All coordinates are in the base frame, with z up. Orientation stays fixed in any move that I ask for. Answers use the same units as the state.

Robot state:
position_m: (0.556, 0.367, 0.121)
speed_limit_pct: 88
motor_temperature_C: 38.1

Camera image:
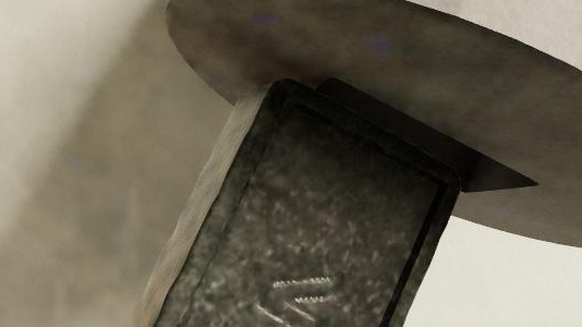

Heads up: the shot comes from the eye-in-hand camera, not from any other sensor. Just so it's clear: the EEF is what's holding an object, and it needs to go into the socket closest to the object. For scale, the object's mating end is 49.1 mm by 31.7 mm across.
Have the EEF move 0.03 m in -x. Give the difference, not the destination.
(-0.030, 0.000, 0.000)
